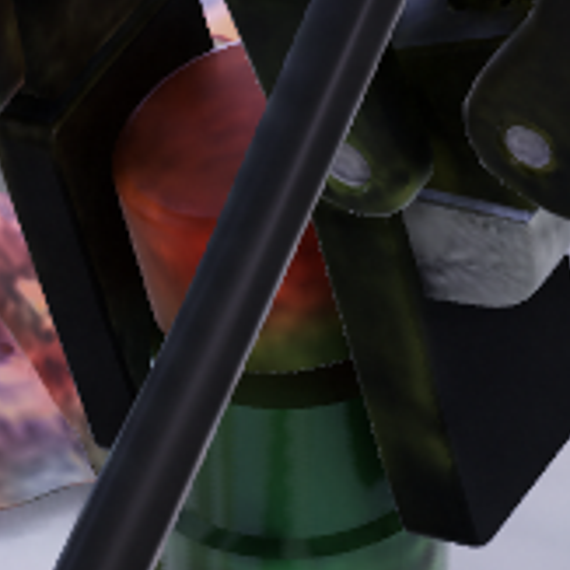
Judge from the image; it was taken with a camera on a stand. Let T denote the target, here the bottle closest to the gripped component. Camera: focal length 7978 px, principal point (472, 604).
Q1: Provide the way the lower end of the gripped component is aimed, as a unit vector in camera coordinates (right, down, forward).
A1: [0.21, 0.73, 0.65]
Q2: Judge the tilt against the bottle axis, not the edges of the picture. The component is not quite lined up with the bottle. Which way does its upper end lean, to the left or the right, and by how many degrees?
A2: To the left, 11°
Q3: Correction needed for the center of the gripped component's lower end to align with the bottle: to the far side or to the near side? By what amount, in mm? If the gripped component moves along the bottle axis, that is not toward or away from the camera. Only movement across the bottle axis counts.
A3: Near side, 2.0 mm
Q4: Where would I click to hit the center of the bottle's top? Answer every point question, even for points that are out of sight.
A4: (288, 326)
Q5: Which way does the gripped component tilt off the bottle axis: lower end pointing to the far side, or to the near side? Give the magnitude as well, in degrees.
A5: Far side, 4°
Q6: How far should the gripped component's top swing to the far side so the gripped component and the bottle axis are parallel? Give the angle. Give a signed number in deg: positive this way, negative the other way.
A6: +4
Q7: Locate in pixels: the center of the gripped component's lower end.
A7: (308, 270)
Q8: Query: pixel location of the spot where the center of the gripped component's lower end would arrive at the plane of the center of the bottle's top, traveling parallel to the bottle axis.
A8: (309, 311)
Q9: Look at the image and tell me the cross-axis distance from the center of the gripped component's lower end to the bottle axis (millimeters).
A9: 2.7 mm
